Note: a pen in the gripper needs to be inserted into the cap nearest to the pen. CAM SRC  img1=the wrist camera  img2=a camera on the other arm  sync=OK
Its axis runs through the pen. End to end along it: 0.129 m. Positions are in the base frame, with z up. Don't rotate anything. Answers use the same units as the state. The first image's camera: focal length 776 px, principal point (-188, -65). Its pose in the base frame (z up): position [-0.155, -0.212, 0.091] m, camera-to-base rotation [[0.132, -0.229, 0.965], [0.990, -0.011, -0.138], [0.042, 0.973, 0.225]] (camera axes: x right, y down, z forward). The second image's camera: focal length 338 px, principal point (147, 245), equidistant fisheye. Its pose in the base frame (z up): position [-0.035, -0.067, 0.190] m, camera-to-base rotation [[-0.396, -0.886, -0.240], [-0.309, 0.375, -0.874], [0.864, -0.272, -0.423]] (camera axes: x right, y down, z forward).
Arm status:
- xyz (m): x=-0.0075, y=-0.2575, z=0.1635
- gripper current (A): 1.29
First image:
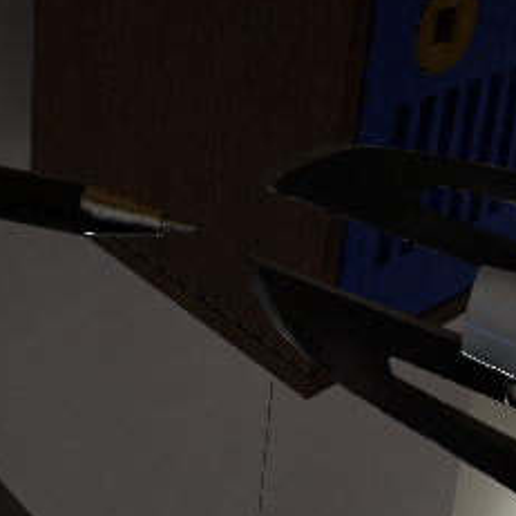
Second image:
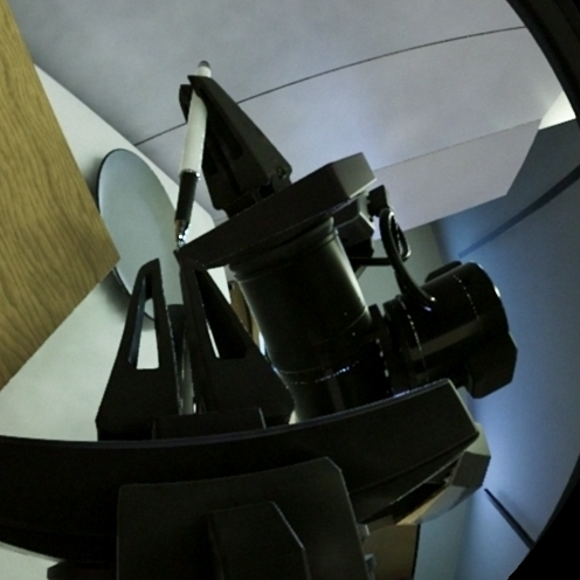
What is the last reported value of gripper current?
1.29 A
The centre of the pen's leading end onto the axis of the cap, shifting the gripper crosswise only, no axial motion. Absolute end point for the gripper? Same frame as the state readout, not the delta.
x=-0.0040, y=-0.2542, z=0.1629
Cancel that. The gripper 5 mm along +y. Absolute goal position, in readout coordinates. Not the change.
x=-0.0075, y=-0.2525, z=0.1635
